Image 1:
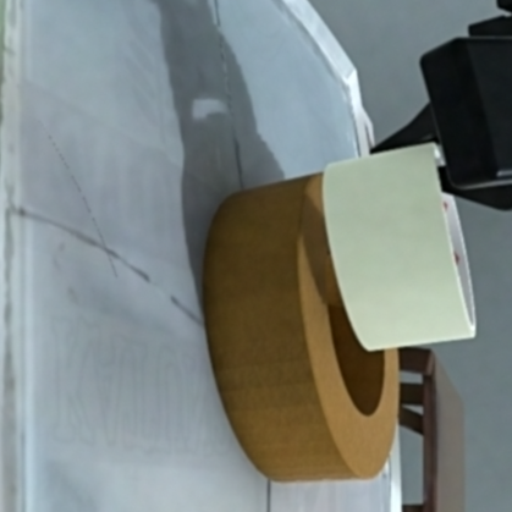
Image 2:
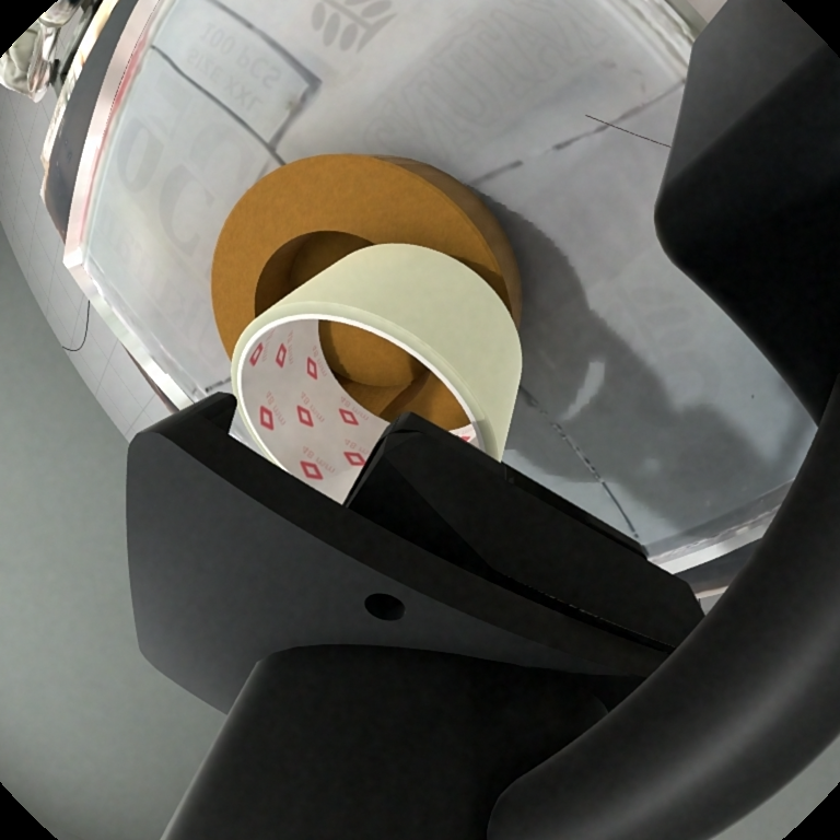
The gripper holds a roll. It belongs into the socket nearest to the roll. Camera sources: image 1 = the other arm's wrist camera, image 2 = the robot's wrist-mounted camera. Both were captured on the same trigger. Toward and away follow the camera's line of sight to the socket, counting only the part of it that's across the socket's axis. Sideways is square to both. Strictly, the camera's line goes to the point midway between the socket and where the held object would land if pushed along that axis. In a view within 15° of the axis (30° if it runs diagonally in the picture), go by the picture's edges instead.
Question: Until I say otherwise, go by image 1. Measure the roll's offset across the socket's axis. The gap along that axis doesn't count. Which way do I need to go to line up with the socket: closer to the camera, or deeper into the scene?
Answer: Deeper into the scene.

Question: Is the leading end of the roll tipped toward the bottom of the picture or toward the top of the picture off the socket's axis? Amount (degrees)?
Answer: 1° down

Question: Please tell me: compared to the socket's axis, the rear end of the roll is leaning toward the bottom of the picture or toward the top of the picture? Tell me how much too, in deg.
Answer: 1° up

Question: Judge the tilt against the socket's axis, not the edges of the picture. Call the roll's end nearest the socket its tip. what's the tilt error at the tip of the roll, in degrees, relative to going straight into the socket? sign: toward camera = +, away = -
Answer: +4°

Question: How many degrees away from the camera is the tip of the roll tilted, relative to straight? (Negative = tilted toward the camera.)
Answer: -4°
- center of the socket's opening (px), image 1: (358, 324)
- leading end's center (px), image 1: (352, 256)
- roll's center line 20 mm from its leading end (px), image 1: (395, 249)
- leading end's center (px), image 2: (406, 354)
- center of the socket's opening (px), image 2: (335, 333)
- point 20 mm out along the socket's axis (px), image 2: (310, 354)
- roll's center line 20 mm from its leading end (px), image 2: (385, 384)
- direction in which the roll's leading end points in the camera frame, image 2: [0.32, -0.64, 0.70]
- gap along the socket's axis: 7.6 mm
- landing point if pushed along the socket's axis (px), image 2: (413, 345)
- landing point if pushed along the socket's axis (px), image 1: (337, 259)
